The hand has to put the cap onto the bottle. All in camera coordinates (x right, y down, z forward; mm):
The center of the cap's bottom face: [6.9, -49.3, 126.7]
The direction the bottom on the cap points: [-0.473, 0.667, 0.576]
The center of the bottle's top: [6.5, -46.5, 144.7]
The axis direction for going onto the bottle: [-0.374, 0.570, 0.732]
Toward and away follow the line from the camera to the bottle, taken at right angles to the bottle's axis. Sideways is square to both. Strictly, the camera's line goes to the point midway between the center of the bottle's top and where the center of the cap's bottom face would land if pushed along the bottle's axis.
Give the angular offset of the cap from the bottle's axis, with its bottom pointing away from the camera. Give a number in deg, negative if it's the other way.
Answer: -11
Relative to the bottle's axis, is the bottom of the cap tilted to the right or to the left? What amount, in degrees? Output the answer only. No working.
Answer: left, 4°
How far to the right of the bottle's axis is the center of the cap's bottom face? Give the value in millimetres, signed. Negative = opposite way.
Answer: -2.9
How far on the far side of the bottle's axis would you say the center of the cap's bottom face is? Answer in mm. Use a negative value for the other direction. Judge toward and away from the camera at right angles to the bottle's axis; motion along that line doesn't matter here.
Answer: -10.0
